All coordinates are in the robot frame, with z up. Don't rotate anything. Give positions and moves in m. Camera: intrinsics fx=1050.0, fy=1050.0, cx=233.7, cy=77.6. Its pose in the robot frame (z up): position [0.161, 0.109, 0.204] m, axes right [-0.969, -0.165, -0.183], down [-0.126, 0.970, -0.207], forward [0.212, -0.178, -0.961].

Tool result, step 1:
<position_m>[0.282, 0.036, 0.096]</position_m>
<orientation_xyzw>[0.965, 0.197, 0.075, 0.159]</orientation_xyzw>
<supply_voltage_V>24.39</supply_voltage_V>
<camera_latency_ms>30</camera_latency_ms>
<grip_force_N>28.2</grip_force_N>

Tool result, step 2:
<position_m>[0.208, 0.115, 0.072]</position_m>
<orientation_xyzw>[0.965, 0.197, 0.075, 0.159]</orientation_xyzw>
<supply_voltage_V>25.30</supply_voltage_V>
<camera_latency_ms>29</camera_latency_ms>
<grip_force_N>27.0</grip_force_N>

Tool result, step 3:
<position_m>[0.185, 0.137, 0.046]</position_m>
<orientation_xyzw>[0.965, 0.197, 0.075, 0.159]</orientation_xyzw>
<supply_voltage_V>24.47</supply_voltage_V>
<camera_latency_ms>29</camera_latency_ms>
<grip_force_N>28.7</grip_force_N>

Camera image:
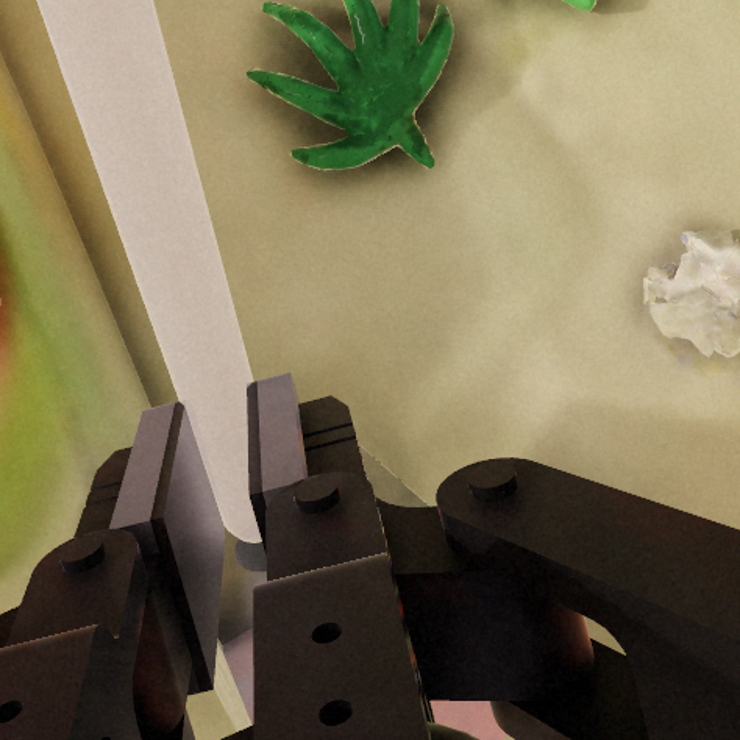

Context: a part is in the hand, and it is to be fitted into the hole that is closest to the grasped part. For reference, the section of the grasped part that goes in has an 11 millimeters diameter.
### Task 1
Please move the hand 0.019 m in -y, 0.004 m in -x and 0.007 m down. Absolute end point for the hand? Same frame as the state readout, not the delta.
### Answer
[0.181, 0.118, 0.039]

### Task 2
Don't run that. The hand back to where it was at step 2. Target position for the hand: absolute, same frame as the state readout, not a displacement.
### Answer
[0.208, 0.115, 0.072]

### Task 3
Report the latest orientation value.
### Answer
[0.965, 0.197, 0.075, 0.159]
